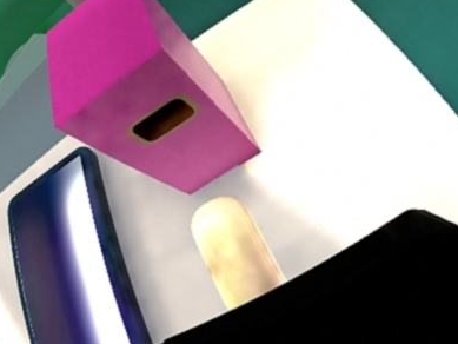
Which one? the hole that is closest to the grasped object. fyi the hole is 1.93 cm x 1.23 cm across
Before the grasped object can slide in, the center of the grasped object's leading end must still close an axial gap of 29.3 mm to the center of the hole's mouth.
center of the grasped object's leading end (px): (212, 203)
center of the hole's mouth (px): (163, 121)
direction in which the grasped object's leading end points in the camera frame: [-0.44, -0.74, 0.51]
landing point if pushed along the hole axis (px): (179, 126)

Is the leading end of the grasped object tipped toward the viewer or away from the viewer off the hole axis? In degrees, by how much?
0°

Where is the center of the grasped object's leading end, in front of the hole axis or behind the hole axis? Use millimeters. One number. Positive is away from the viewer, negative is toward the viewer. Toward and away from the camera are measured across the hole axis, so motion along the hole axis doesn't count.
6

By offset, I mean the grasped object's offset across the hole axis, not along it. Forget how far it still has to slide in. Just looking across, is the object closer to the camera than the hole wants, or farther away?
farther away
